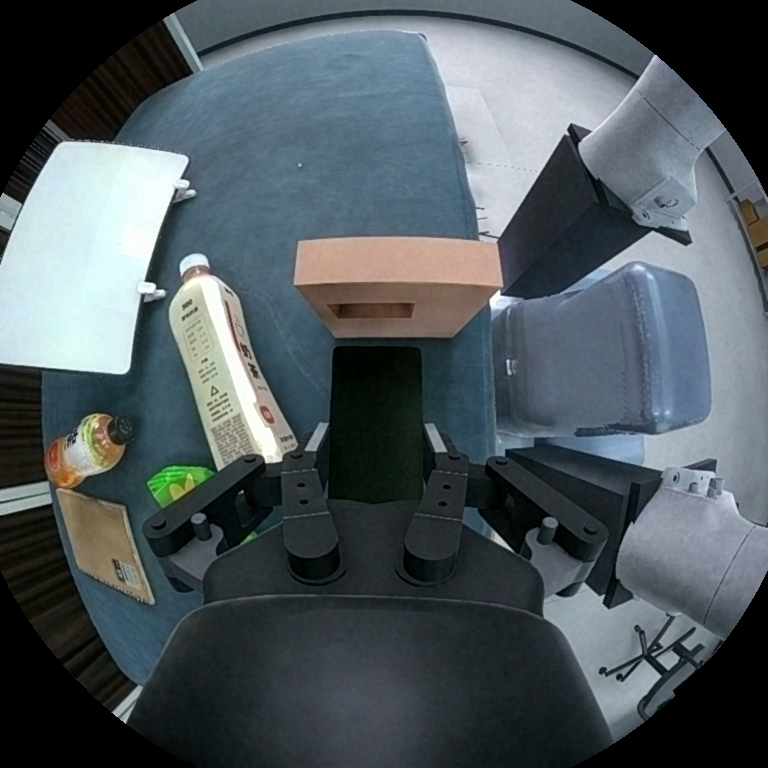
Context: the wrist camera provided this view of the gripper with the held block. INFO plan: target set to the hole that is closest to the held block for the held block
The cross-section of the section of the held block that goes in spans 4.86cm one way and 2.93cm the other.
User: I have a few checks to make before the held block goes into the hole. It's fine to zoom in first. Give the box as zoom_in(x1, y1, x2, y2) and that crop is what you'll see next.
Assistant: zoom_in(210, 220, 510, 520)
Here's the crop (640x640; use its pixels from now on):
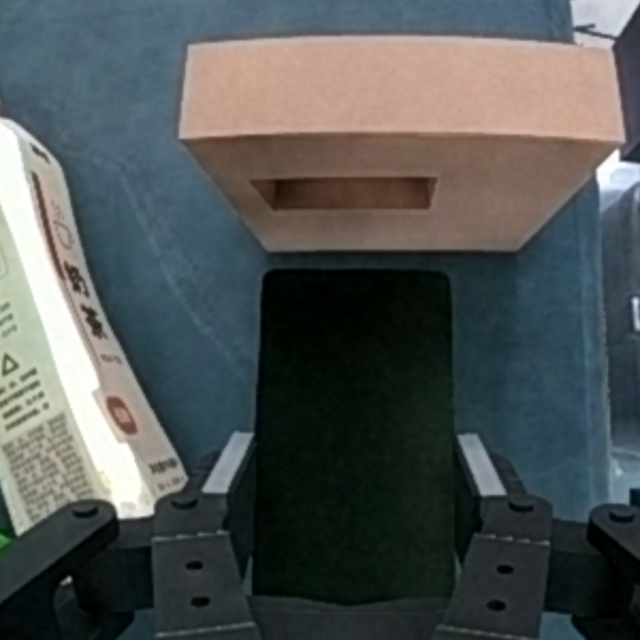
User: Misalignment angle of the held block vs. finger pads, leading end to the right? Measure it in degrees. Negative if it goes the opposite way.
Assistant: 0
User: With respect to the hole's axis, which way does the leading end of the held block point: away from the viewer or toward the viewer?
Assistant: Away
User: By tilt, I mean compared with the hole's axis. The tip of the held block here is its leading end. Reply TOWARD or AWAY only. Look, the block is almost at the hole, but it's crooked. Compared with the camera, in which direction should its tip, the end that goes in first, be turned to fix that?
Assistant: TOWARD
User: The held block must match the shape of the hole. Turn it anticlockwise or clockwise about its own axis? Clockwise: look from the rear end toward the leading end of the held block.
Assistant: Anticlockwise
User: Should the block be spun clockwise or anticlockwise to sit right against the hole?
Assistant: anticlockwise
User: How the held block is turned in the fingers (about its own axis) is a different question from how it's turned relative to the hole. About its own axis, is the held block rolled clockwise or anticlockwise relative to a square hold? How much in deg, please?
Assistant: Clockwise, 2°
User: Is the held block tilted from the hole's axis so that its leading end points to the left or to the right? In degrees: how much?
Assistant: Right, 1°
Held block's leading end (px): (356, 287)
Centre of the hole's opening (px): (345, 194)
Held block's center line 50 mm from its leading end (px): (353, 470)
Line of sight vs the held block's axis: 69°
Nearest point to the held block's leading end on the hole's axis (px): (344, 288)
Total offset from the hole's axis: 3.7 mm
